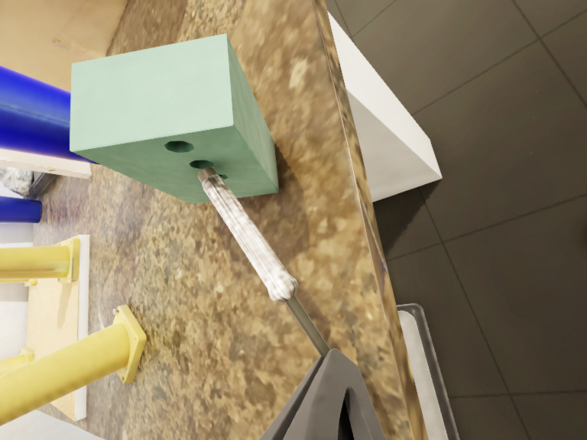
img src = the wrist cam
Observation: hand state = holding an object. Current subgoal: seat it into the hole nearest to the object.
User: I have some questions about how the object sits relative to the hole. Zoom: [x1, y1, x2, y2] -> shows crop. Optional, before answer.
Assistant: [180, 140, 290, 250]
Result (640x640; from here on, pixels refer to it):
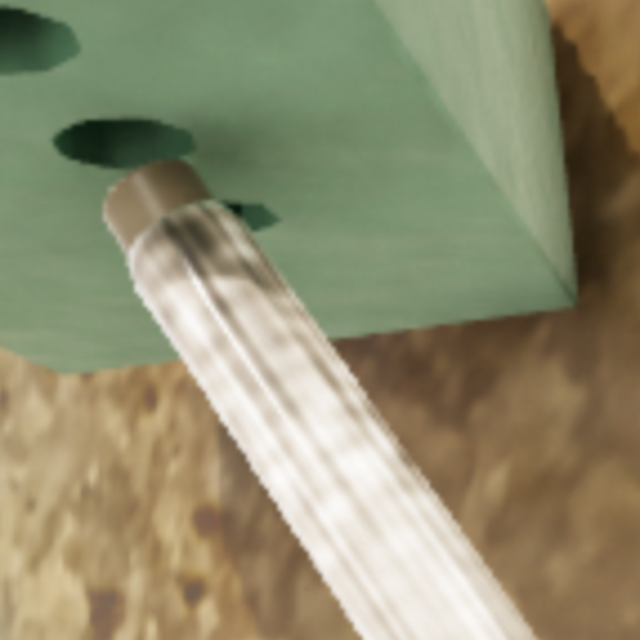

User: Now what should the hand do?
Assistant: Swing the object's tail end 26° left and 13° away from the camera, pivoting on its leading end. Move the object 1.2 mm left and 1.4 mm towards the camera. Then push it straight in.

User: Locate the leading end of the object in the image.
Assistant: [142, 183]

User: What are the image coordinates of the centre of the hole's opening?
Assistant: [125, 144]

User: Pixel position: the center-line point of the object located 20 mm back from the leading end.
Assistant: [268, 370]

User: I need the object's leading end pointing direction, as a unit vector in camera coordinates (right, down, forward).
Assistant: [-0.57, -0.80, 0.20]

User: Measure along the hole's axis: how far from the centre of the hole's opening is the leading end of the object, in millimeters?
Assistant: 2.9 mm

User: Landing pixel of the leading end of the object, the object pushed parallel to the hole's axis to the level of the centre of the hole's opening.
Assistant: [140, 150]
